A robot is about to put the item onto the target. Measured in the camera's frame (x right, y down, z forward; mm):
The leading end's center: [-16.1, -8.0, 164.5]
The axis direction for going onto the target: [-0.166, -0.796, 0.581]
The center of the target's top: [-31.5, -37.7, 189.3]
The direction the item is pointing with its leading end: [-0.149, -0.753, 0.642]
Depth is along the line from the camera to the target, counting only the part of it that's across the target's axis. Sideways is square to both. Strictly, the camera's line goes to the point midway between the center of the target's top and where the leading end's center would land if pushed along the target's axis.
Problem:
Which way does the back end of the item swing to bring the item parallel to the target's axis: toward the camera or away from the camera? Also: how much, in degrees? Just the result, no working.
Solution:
away, 4°
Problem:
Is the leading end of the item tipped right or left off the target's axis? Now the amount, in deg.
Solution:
right, 1°
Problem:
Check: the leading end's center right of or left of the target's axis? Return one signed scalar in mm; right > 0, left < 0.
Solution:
9
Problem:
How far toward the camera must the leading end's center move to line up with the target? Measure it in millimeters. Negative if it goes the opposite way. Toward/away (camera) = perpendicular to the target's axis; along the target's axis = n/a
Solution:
-3
